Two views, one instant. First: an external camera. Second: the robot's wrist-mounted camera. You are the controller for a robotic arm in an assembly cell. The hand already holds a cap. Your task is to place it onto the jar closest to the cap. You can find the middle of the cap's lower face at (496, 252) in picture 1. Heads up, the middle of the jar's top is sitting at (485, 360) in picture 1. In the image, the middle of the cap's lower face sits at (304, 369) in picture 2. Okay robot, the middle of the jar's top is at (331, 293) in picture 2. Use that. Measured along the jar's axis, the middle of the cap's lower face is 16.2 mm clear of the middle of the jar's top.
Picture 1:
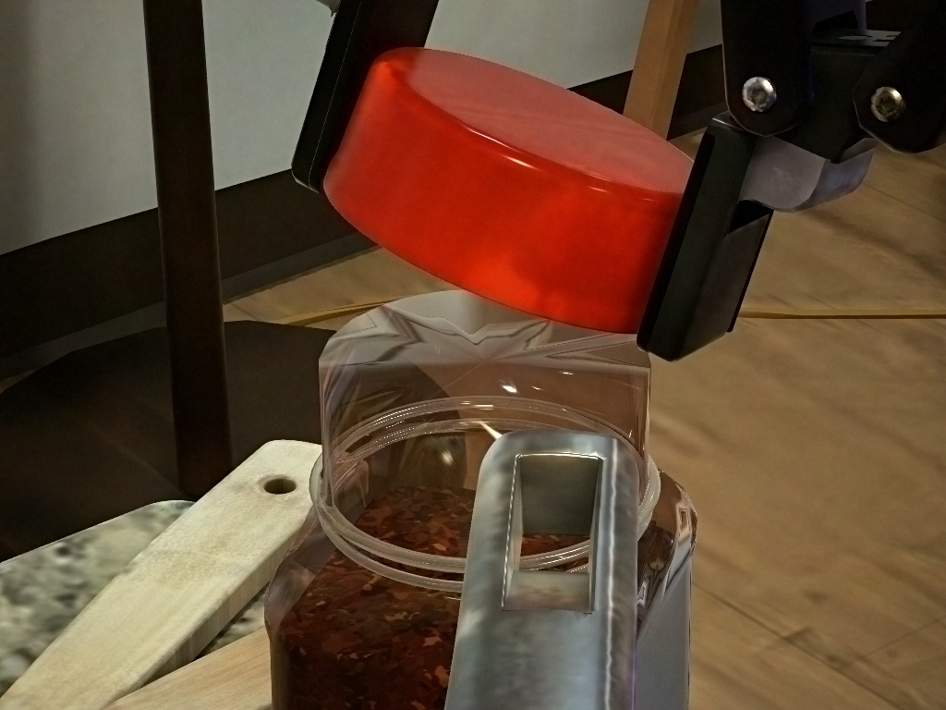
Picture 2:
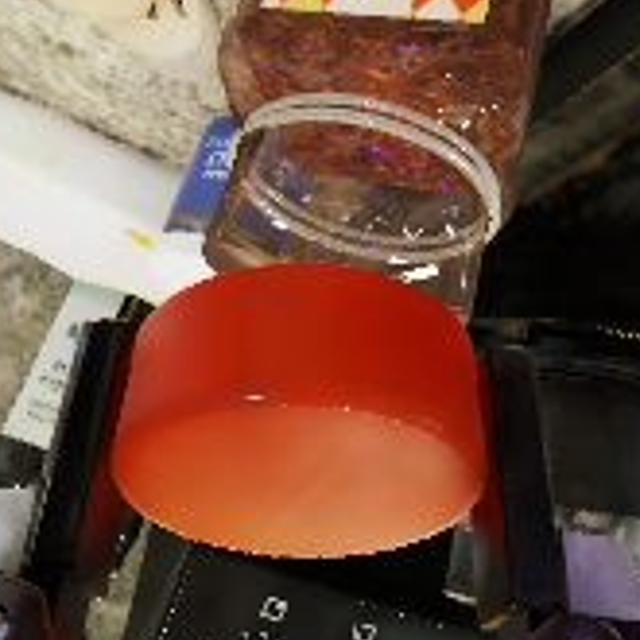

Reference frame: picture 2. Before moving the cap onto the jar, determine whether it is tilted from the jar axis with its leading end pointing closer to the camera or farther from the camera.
Farther
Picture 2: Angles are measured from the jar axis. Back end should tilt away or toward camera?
away
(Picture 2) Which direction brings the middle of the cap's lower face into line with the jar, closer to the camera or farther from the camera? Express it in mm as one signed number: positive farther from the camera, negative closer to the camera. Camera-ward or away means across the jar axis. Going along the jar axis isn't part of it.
4.6
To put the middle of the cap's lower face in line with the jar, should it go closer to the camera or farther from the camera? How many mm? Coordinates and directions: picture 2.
Farther, 4.6 mm
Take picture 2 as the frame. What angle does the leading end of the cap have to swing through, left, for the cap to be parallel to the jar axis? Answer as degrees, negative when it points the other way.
-12
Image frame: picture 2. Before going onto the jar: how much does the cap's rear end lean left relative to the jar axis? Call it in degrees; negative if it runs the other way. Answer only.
-12
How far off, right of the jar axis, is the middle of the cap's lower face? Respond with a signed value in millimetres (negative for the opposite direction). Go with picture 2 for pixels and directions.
-1.0
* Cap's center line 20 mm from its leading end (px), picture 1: (544, 132)
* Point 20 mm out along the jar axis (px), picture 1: (484, 242)
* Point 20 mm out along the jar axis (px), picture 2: (301, 397)
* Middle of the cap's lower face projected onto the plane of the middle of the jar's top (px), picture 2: (329, 283)
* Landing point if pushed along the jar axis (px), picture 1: (496, 346)
